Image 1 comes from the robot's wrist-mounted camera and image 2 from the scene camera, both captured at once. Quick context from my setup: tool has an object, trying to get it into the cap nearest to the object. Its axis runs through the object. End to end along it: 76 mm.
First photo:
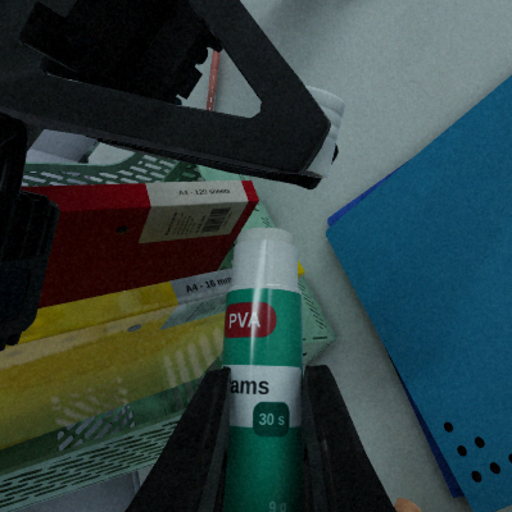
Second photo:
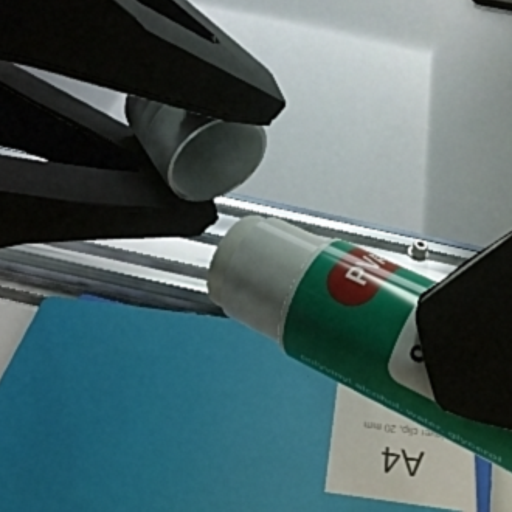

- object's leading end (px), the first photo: (266, 235)
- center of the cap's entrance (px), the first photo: (290, 169)
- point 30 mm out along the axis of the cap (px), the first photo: (262, 281)
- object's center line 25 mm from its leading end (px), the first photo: (263, 331)
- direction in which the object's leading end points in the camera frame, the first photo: [0.02, -0.89, 0.45]
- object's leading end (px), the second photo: (234, 258)
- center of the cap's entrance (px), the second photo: (218, 159)
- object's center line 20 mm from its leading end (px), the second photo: (339, 308)
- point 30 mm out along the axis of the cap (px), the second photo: (305, 279)
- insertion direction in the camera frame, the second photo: [-0.54, -0.61, 0.59]
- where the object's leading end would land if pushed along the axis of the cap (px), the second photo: (185, 183)
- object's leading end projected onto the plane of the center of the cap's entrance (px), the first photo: (282, 169)

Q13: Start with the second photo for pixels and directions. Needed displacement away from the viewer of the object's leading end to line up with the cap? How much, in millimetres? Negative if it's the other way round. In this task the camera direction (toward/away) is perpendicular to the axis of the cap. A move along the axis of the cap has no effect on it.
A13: -0.3

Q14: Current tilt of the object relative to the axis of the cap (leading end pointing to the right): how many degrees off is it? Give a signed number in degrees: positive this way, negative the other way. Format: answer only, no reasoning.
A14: -26

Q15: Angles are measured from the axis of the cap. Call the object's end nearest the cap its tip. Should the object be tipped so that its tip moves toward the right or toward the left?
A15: Its tip should move toward the right.

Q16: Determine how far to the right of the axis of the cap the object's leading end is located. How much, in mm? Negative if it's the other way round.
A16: -7.2

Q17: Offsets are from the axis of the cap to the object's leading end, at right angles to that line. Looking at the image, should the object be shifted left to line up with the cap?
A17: No

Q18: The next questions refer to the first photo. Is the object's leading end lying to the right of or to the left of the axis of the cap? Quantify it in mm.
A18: 2.1 mm left

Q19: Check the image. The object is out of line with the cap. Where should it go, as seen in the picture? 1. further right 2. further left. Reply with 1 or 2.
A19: 1

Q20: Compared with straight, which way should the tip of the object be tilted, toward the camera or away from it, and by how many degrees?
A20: Toward the camera, 24°
